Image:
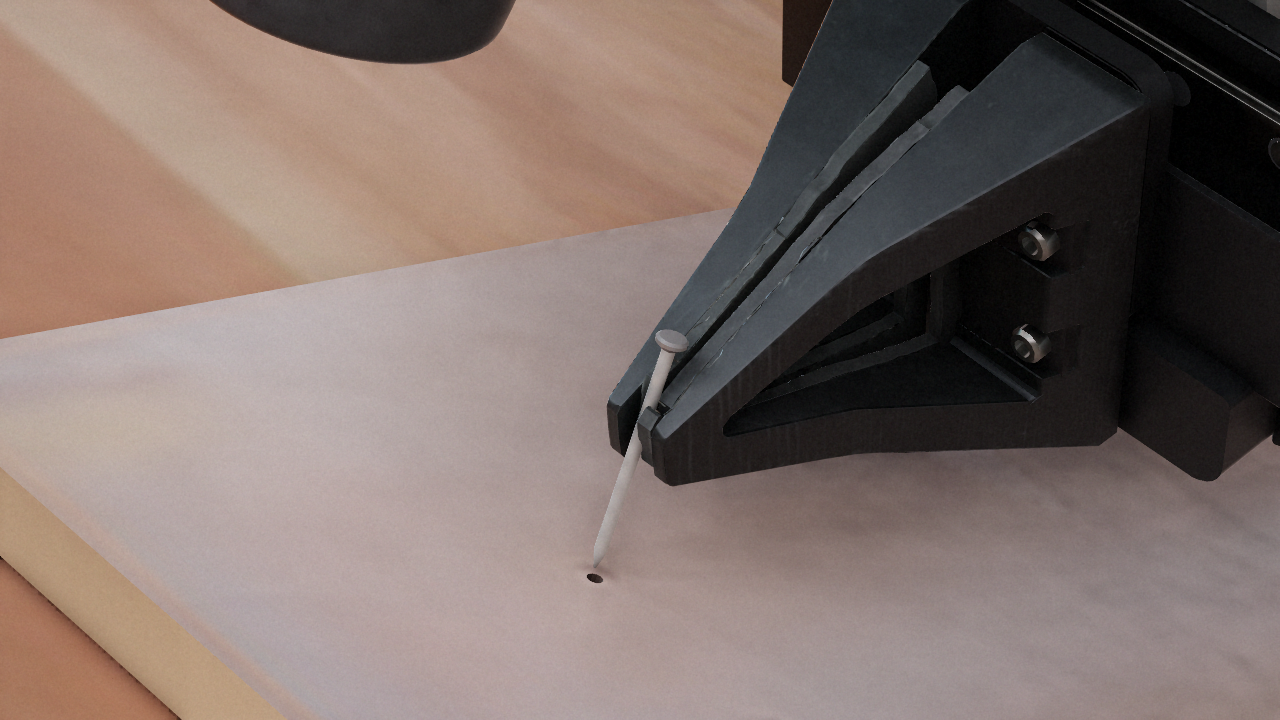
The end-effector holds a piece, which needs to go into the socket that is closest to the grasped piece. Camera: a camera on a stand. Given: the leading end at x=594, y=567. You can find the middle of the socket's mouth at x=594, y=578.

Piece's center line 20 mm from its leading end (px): x=634, y=449

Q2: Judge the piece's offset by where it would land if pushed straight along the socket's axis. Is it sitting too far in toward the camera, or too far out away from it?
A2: Too far out away from it

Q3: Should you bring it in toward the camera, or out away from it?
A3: In toward the camera
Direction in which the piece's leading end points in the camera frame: [-0.29, 0.85, 0.45]

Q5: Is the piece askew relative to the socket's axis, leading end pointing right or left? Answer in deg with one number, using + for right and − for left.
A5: 0
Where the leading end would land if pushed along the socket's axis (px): x=593, y=569

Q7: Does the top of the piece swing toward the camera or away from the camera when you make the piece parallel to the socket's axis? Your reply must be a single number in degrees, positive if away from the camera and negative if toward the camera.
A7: 1

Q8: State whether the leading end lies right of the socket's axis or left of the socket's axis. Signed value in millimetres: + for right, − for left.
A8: -0.5
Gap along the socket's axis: 0.5 mm
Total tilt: 1 degree
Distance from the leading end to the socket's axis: 2.3 mm
